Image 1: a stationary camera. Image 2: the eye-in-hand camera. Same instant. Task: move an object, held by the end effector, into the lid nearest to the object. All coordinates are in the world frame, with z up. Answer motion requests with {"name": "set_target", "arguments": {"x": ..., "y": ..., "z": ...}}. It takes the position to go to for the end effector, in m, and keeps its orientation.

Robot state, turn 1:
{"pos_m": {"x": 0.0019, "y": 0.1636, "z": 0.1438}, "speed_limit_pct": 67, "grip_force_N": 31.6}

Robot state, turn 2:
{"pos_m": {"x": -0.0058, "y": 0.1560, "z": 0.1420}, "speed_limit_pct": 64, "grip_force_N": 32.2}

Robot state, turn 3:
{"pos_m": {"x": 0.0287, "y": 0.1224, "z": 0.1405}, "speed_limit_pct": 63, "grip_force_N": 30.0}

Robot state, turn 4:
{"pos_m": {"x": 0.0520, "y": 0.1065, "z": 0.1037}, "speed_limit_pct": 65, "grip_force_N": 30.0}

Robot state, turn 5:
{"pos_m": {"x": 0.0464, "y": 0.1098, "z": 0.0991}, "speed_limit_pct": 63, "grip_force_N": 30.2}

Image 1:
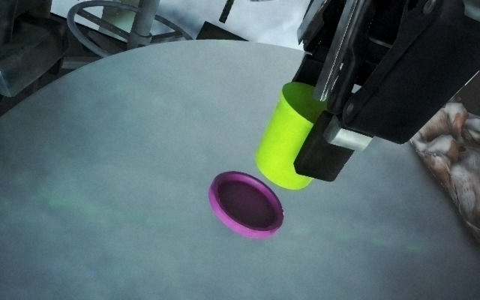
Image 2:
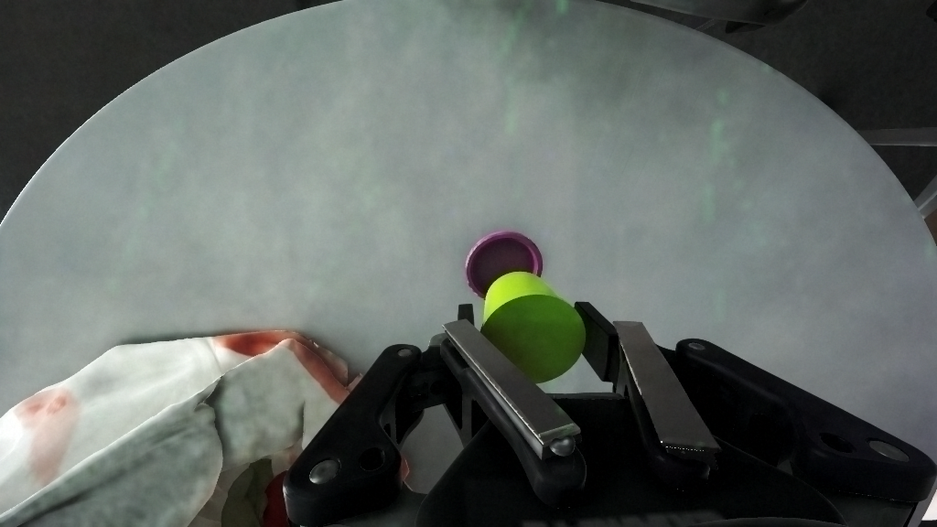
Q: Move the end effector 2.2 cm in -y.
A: {"name": "set_target", "arguments": {"x": 0.0464, "y": 0.0878, "z": 0.0991}}

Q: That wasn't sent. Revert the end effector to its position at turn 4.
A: {"name": "set_target", "arguments": {"x": 0.0520, "y": 0.1065, "z": 0.1037}}

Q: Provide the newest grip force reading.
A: 30.2 N
